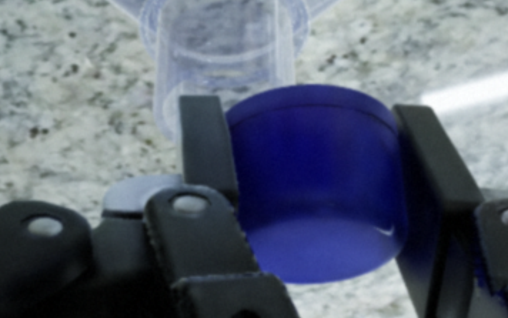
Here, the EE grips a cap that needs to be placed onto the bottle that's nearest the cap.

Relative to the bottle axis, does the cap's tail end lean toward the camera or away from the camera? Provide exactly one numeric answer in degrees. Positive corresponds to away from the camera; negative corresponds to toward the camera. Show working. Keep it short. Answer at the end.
If it were straight, the cap would be seen about 51° from end-on
It's seen about 59° from end-on
Its tail end leans 59 - 51 = 8° away from the camera, so its leading end points toward the camera
So: 8
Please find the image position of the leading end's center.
(303, 134)
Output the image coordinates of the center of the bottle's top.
(224, 112)
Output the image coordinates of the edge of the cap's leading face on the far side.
(302, 179)
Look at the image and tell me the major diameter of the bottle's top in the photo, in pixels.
144
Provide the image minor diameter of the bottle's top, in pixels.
94
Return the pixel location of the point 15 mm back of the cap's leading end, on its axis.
(309, 213)
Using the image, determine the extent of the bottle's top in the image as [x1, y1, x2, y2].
[153, 63, 297, 156]
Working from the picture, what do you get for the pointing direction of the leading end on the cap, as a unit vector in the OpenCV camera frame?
[0.00, -0.84, 0.55]
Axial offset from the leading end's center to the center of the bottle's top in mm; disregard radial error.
4.8 mm
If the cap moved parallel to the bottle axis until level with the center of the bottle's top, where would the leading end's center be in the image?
(302, 113)
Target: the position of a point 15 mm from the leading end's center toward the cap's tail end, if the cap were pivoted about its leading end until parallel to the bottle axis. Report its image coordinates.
(308, 206)
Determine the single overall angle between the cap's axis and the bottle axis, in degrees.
8
